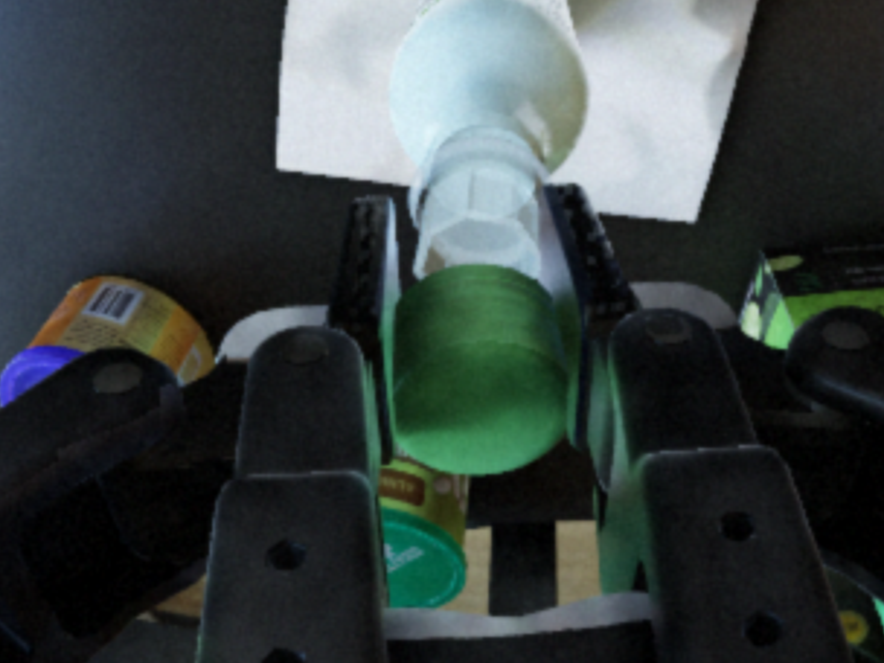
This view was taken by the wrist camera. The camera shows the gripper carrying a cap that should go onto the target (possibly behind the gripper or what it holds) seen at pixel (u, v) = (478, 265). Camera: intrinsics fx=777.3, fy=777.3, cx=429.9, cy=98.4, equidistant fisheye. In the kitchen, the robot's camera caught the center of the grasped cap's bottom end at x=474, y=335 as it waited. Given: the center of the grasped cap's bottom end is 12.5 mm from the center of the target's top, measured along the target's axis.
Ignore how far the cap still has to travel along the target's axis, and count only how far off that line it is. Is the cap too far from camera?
Yes

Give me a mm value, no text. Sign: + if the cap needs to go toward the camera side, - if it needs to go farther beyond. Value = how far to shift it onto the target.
3.9

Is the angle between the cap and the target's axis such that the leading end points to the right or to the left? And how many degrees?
left, 5°

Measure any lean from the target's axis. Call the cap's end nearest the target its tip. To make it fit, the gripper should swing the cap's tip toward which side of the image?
Right

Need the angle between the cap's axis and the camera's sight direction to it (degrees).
39°

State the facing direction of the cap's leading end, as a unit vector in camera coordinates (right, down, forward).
[0.00, -0.36, 0.93]

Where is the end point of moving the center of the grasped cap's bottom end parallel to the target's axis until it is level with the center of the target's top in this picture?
x=478, y=285
